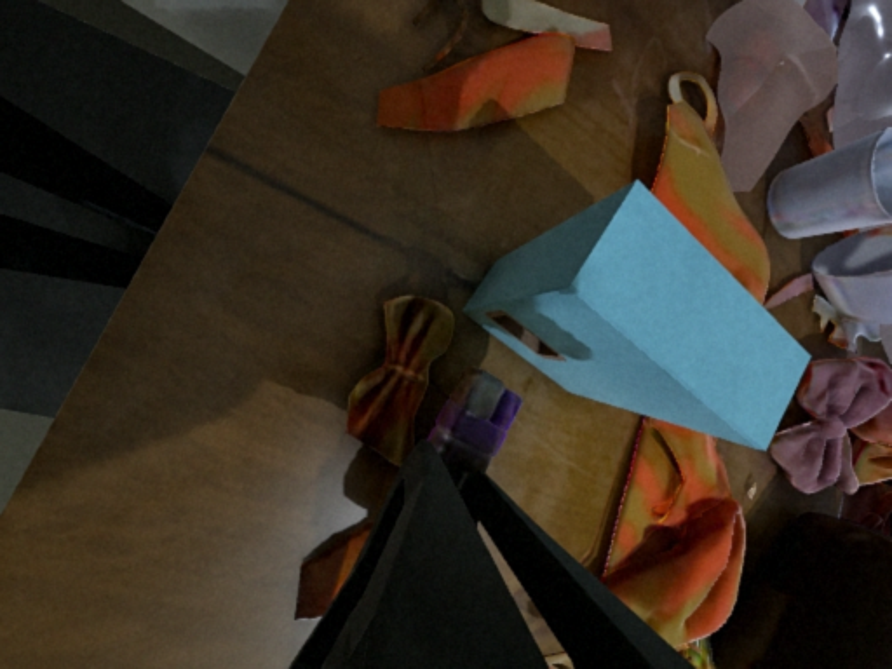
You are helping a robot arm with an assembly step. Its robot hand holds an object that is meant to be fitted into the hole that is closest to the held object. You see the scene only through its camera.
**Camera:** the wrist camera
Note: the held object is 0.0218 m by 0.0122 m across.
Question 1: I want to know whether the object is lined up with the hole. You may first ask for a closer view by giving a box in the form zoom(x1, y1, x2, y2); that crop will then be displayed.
zoom(370, 280, 610, 520)
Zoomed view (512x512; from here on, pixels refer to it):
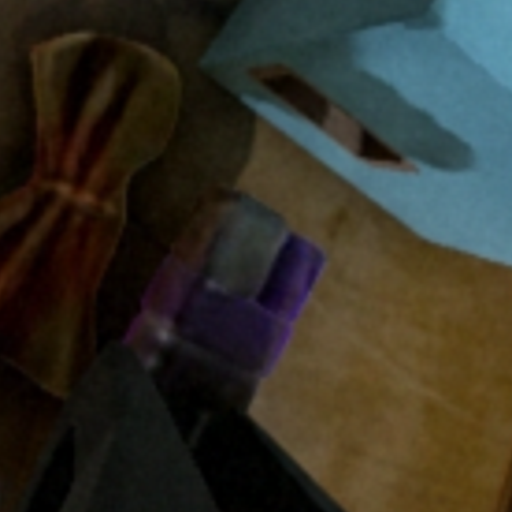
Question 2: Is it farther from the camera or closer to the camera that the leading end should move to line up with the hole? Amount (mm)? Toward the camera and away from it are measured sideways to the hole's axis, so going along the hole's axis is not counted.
Hard to tell from this view: somewhere between 7.0 mm closer and 3.0 mm farther. A closer look or another angle would help.
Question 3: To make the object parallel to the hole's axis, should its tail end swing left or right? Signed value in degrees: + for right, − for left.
-4
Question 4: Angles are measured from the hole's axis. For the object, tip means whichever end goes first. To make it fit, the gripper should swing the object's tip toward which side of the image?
Right
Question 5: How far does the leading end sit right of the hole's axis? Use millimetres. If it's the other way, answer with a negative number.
-0.1
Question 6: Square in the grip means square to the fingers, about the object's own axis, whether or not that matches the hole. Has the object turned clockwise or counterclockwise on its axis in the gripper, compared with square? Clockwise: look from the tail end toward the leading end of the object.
Clockwise
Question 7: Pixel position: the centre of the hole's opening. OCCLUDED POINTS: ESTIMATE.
(329, 119)
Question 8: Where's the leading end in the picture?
(270, 211)
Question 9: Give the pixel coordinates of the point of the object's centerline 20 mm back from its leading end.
(211, 322)
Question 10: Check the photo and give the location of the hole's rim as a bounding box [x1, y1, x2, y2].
[257, 74, 408, 164]
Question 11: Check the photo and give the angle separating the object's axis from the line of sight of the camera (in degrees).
85
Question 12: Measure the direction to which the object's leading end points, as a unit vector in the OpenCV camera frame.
[0.49, -0.86, 0.14]
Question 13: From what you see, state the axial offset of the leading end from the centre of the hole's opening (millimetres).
17.2
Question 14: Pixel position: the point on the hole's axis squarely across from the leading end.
(272, 209)
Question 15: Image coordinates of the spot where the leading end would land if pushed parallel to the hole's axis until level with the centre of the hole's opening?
(325, 125)
